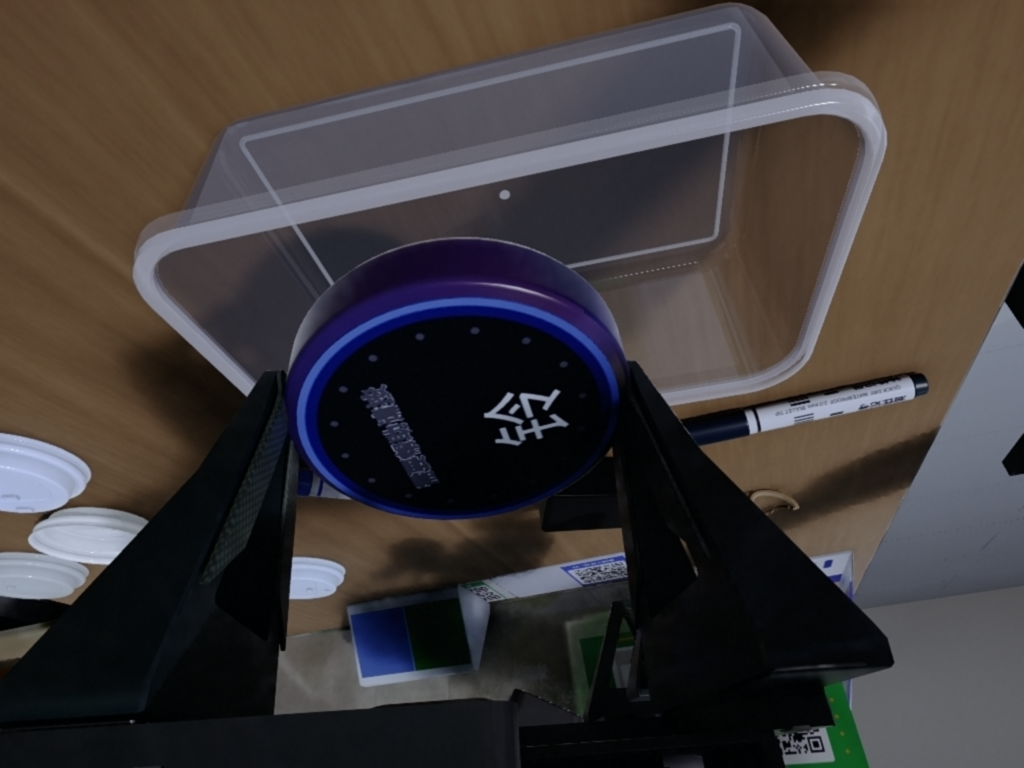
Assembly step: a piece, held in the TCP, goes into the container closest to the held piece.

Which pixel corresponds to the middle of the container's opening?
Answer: [518, 334]
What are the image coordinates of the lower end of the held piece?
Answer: [459, 368]
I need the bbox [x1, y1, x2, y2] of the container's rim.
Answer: [113, 97, 895, 459]
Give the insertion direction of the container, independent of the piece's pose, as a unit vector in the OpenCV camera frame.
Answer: [-0.07, -0.83, 0.55]
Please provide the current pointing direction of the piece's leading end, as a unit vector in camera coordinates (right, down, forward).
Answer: [-0.09, -0.66, 0.75]
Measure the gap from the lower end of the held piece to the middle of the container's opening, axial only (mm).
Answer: 28
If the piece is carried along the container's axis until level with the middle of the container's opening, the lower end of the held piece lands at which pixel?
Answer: [456, 288]
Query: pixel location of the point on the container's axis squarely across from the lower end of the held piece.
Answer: [526, 409]
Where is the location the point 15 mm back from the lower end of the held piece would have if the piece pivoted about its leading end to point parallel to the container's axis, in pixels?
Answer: [460, 418]
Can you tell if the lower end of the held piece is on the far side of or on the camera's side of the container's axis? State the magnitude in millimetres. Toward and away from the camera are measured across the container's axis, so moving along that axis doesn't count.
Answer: 23 mm to the camera's side
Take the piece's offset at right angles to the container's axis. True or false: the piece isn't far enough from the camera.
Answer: True
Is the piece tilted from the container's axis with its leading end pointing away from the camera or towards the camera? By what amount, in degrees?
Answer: 15.3° away
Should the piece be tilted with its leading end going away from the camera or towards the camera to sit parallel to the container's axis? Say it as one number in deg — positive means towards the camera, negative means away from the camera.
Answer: 15.3
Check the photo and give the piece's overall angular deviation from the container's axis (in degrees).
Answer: 15.3
